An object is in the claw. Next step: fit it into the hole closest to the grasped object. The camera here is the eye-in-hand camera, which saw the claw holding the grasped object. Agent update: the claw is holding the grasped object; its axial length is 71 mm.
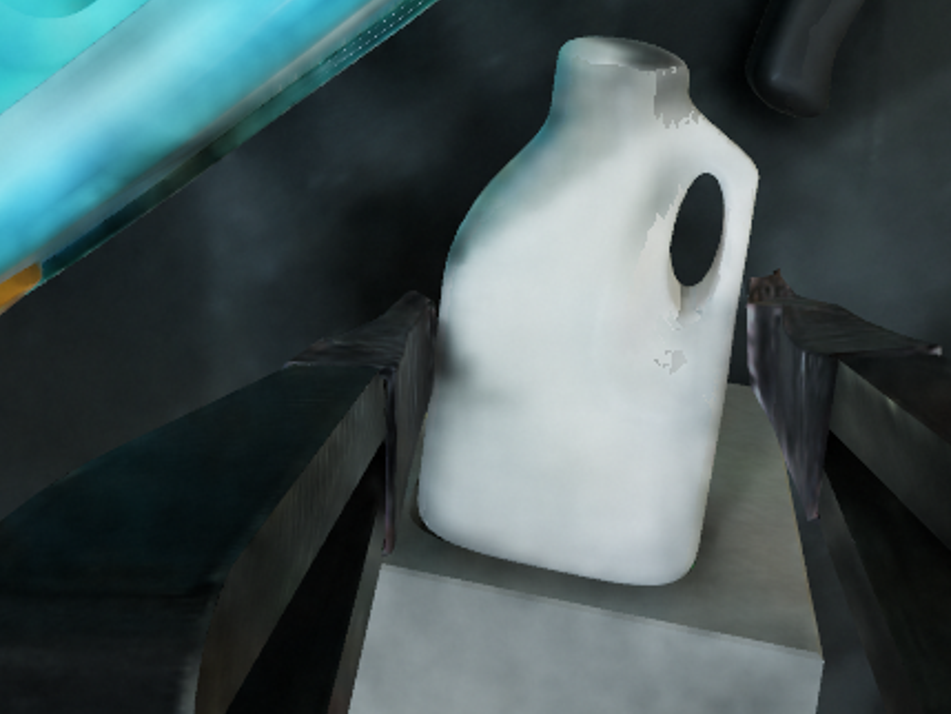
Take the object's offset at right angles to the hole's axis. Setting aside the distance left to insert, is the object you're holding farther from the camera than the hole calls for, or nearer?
Nearer

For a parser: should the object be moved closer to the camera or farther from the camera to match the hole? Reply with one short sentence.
It should be moved farther from the camera.

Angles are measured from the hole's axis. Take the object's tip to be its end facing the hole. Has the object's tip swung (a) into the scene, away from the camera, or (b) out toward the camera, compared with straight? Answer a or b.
a

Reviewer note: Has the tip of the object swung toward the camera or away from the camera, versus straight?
The tip has swung 5° away from the camera.
